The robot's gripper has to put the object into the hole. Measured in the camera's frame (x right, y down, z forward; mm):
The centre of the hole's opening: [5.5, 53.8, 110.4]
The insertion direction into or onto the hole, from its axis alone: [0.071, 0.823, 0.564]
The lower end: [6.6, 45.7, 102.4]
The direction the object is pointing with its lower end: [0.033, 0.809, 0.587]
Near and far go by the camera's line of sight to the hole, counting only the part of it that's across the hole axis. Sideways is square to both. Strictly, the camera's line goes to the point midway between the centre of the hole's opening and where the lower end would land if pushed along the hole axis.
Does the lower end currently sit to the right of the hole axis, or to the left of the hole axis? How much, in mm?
right, 1.9 mm
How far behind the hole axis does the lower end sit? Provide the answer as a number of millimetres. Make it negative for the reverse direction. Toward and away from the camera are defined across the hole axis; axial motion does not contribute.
-2.0
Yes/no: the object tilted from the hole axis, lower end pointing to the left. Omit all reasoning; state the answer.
yes
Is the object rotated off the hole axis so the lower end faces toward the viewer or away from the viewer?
away
